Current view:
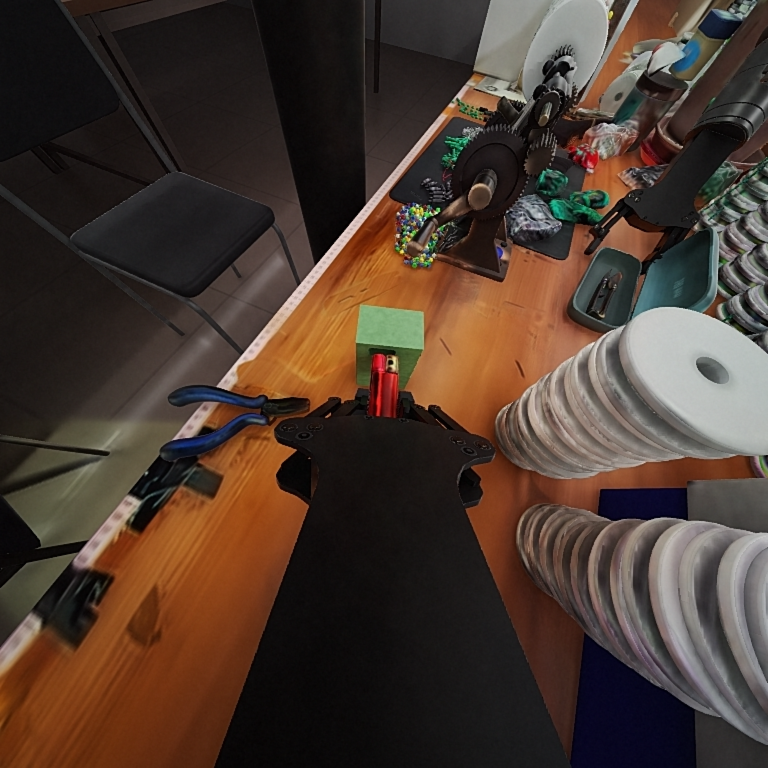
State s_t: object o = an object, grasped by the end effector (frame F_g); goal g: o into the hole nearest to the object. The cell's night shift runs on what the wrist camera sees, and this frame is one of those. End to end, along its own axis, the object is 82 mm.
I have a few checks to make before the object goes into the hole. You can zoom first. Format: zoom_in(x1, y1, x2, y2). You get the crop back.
zoom_in(340, 330, 450, 440)
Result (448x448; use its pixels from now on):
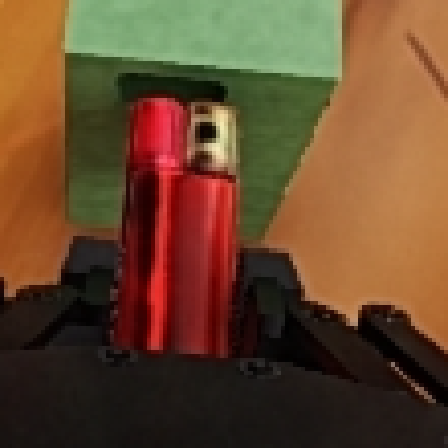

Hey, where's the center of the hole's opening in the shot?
[170, 92]

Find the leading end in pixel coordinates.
[186, 108]

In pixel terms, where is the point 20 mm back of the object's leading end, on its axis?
[180, 201]

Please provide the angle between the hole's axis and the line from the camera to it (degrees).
59 degrees

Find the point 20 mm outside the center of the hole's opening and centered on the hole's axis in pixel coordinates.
[163, 185]

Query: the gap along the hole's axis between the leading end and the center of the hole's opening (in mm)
2.2 mm

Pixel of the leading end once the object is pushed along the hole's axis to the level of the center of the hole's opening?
[187, 98]

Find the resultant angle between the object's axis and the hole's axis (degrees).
1 degree
